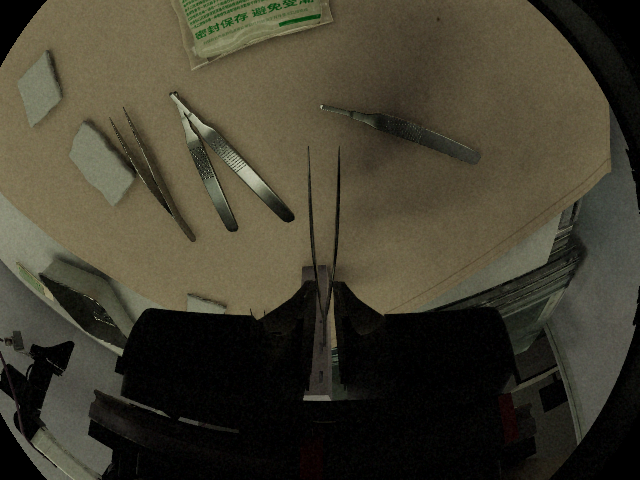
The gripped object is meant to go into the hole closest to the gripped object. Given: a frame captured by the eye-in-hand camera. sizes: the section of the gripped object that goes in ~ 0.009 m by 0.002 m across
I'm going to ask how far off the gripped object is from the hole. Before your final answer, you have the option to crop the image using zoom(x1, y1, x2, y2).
zoom(280, 300, 380, 400)
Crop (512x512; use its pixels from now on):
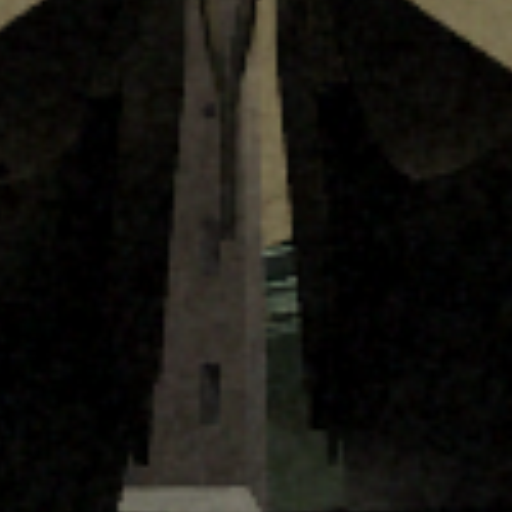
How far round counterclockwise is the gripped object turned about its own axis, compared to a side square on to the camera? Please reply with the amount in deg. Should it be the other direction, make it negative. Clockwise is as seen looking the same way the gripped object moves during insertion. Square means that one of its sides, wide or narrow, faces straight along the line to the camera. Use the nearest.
1
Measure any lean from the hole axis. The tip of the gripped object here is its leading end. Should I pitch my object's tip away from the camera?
Yes.
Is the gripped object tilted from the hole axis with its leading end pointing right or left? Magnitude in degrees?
Left, 9 deg
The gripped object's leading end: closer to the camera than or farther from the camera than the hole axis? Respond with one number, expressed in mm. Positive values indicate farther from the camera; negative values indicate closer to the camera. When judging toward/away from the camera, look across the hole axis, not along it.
-2.5
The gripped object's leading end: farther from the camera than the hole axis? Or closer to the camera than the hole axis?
Closer
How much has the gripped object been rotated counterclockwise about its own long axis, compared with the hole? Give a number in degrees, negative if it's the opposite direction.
1
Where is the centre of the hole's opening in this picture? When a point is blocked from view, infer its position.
(210, 246)
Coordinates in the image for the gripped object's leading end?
(227, 230)
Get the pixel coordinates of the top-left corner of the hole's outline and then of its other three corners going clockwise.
(201, 217), (219, 217), (219, 275), (201, 276)
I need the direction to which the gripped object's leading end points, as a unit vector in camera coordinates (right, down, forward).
[0.01, 0.83, 0.56]
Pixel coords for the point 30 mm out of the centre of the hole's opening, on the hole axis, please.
(183, 163)
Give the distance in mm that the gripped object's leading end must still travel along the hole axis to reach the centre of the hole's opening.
10.0 mm
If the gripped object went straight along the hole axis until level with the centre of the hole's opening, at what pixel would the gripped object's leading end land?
(234, 255)
